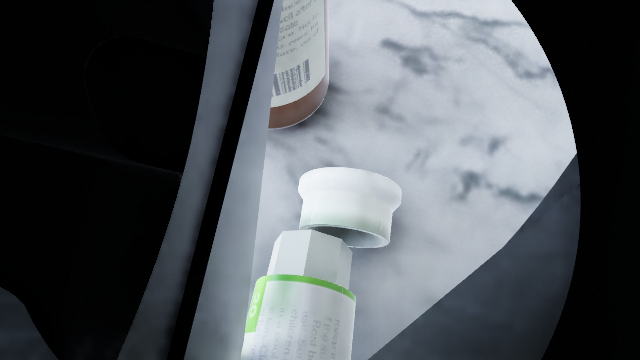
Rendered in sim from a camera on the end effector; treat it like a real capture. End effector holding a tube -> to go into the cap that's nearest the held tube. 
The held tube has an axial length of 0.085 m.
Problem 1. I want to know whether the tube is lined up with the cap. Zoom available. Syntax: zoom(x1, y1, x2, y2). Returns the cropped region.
zoom(200, 90, 470, 360)
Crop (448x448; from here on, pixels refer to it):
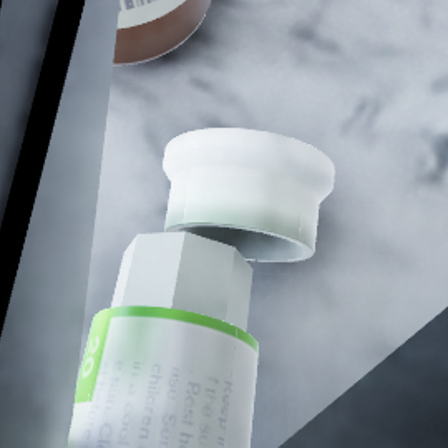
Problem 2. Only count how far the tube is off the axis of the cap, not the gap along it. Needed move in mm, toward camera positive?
-3.0 mm
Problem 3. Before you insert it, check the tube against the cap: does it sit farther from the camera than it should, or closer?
Closer
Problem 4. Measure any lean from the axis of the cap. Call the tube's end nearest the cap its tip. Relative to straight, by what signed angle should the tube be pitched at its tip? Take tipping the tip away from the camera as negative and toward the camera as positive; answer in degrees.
+13°
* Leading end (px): (188, 260)
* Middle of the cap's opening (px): (238, 244)
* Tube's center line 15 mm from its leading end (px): (174, 341)
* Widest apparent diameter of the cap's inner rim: 132 px
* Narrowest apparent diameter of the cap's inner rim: 29 px
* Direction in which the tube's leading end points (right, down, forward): [0.15, -0.82, 0.55]
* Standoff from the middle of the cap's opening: 0.0050 m
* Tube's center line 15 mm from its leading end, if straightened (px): (174, 344)
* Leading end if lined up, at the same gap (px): (234, 270)
